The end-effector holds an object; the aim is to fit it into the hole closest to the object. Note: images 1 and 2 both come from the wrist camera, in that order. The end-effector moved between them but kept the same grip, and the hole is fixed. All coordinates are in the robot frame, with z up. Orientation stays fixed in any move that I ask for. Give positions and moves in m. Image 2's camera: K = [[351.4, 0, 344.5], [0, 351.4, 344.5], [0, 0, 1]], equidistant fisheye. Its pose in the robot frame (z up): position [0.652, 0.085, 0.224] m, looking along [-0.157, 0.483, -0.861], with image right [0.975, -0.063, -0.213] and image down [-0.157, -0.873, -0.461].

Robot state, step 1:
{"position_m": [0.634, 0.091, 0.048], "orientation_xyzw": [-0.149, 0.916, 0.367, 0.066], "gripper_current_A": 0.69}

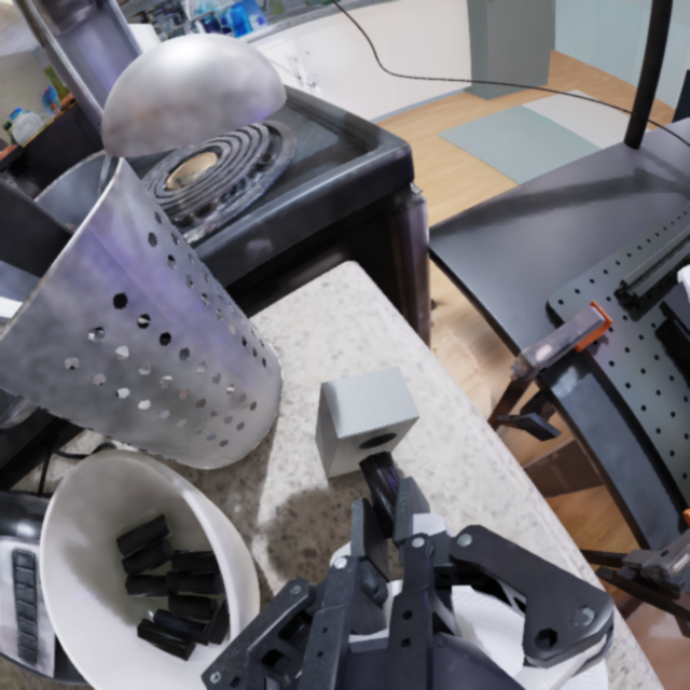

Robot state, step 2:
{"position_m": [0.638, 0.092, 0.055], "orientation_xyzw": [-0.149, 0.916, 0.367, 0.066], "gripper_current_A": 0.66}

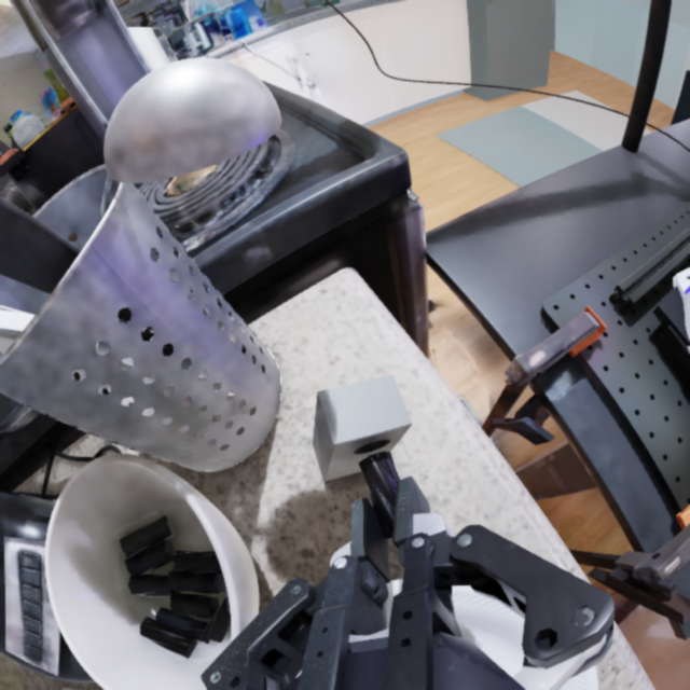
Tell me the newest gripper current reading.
0.66 A
